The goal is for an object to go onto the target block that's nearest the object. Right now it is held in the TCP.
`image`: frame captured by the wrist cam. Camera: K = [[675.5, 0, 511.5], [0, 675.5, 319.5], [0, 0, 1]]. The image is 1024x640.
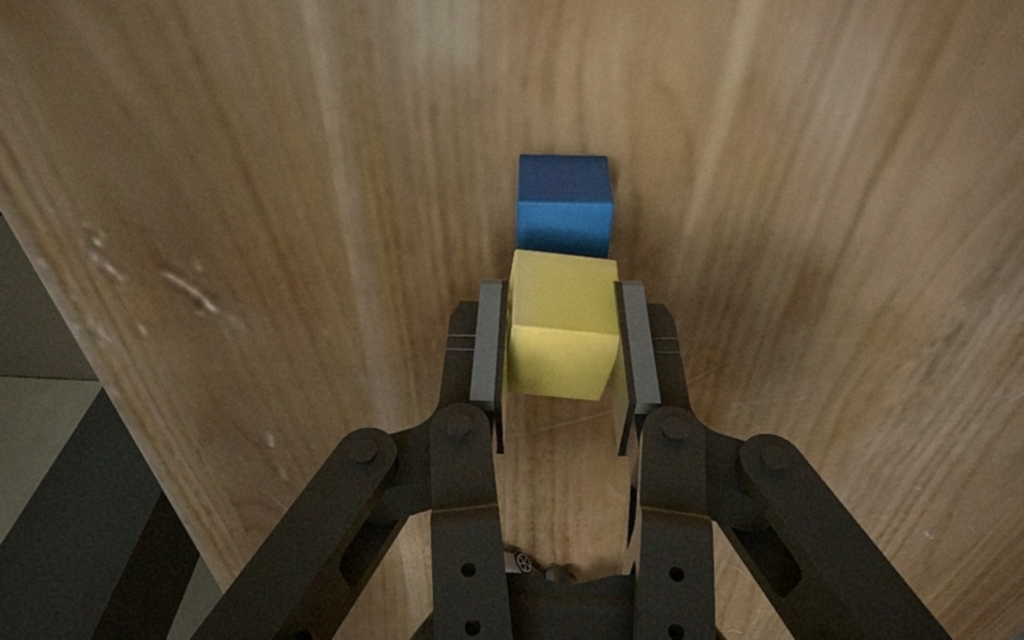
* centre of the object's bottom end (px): (557, 288)
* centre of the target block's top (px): (562, 242)
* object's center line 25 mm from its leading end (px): (558, 364)
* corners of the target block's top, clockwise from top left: (515, 201), (615, 203), (605, 280), (514, 278)
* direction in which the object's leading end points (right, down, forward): [0.03, -0.75, 0.66]
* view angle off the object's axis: 46 deg
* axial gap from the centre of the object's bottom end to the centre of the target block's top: 11 mm
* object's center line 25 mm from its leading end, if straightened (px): (558, 356)
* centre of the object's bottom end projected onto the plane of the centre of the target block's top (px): (556, 262)
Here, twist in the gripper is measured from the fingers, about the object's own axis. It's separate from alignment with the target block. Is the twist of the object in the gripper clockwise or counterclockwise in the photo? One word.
clockwise
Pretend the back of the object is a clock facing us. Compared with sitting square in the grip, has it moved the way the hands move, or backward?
It has moved the way the hands move, 8°.
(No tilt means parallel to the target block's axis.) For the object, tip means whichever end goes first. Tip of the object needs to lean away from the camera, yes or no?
Yes
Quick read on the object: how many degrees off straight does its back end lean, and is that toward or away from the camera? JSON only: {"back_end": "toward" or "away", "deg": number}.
{"back_end": "away", "deg": 6}
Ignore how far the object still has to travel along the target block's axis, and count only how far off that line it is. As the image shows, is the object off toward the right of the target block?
No
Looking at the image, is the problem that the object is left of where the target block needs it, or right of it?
It's left of it.
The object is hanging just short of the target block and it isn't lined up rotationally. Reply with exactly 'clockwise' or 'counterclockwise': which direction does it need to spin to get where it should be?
counterclockwise
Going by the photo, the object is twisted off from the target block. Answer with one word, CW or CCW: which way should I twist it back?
CCW
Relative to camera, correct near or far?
Near
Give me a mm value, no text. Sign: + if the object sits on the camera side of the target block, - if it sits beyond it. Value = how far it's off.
-7
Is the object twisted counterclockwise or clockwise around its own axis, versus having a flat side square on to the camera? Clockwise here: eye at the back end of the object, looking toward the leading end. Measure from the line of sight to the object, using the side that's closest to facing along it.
clockwise
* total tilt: 6 deg
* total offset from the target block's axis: 7 mm
